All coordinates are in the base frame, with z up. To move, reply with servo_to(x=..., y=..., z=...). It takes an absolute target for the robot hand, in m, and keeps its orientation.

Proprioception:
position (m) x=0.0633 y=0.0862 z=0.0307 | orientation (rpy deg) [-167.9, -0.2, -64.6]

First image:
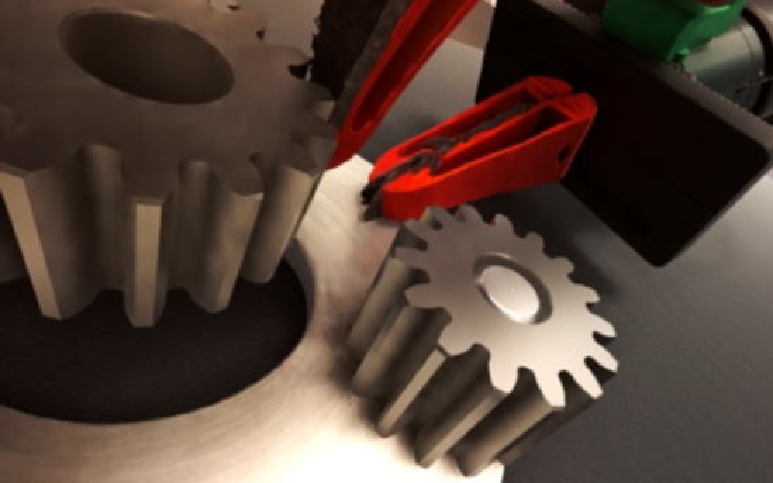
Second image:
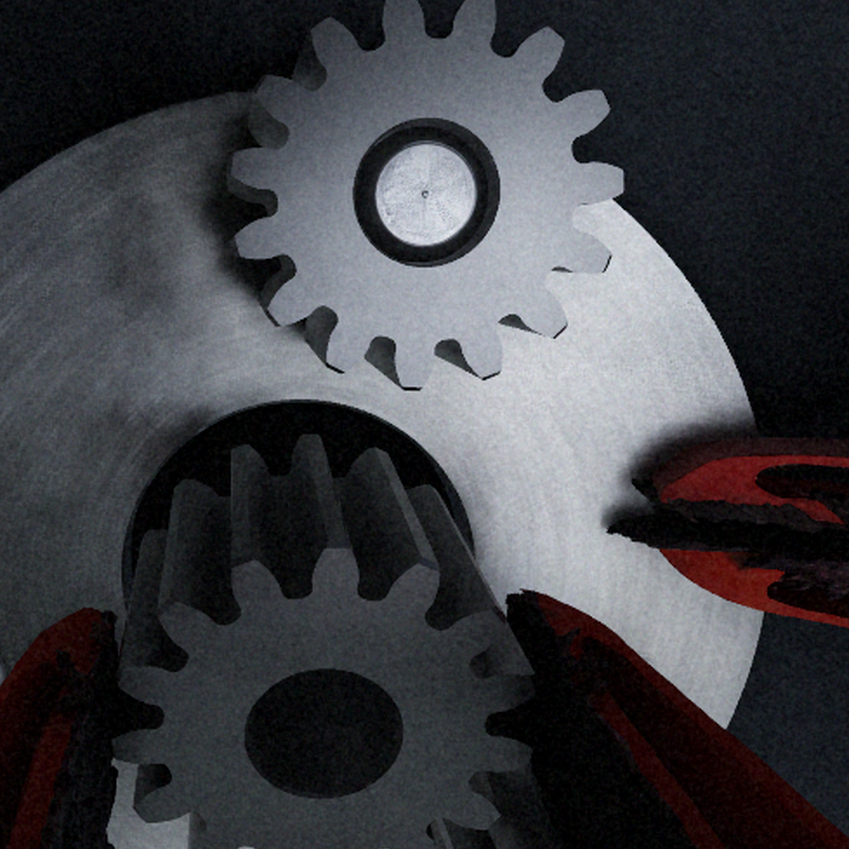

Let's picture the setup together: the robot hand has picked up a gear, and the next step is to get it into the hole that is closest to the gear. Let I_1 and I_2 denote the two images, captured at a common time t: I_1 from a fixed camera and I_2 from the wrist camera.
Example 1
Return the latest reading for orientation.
[-167.9, -0.2, -64.6]

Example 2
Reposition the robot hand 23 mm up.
servo_to(x=0.0633, y=0.0862, z=0.0537)
